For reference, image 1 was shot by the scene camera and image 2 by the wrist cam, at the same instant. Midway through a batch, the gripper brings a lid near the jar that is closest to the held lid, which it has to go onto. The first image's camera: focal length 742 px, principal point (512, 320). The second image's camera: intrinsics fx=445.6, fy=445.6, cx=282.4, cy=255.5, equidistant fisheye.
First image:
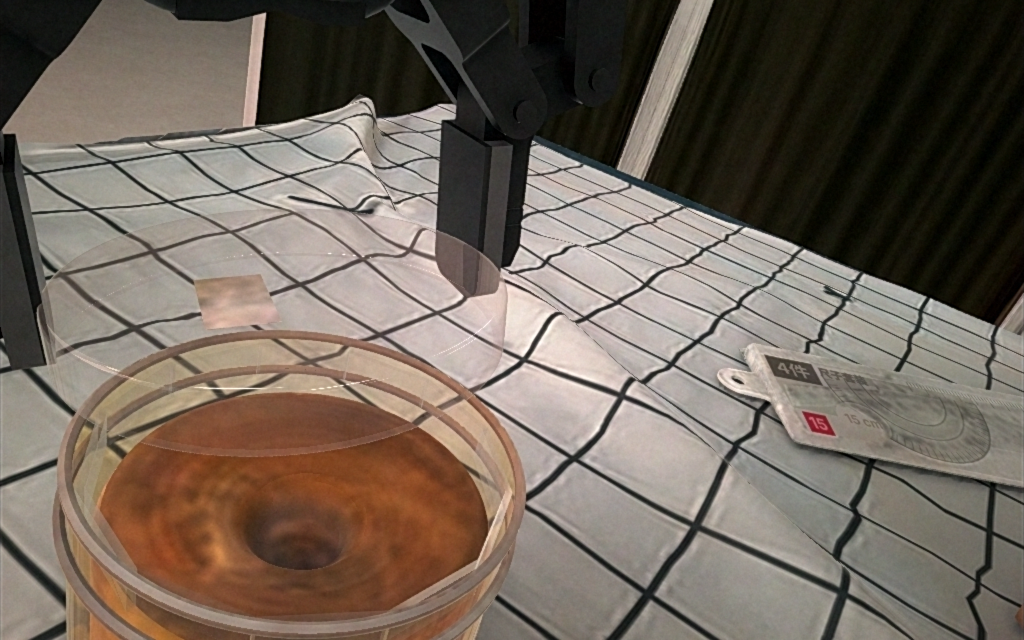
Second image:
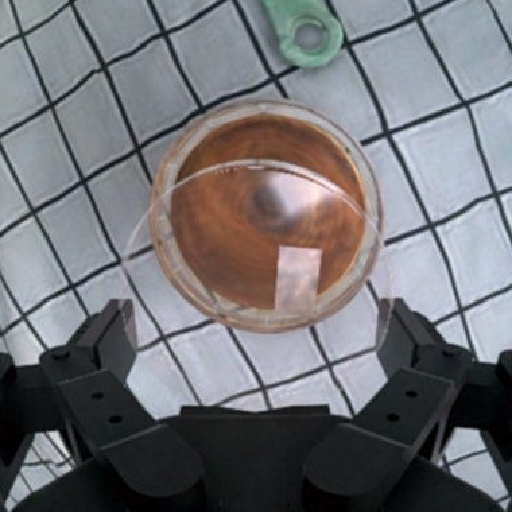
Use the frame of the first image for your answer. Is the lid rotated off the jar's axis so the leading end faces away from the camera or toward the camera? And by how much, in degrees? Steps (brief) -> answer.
If it were straight, the lid would be seen about 59° from end-on
It's seen about 63° from end-on
Its tail end leans 63 - 59 = 4° away from the camera, so its leading end points toward the camera
Answer: Toward, 4°

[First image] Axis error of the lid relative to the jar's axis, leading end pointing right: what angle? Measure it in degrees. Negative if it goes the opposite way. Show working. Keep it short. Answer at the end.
Leading end at (293, 329)
10 mm back along its center line: (291, 284)
If it were straight, that would be at (300, 286)
The difference has a component of 9.1 px left
At about 5.28 px/mm, that's 9.1 / 5.28 = 1.7 mm
Its tail end leans asin(1.7 / 10) = 10° that way, so its leading end points right
Answer: 10

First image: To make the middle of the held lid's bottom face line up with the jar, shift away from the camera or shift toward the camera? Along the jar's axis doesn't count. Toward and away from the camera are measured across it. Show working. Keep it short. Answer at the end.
Leading end at (293, 329), jar at (314, 443)
Gap along the axis ≈ 11.8 mm
Pushed straight on, it lands at (286, 377)
Its miss has a component of 62.0 px away from the camera
Scale that way ≈ 3.02 px/mm
Offset = 62.0 / 3.02 = 20.5 mm
Answer: Toward
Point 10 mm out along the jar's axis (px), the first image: (322, 400)
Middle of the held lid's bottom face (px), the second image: (256, 292)
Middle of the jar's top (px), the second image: (262, 220)
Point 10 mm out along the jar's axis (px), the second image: (258, 224)
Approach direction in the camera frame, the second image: [0.09, -0.22, 0.97]
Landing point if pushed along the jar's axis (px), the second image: (261, 282)

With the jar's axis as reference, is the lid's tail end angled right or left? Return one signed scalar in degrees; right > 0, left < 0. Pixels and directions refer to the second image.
8

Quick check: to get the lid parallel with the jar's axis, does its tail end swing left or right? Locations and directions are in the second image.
Left
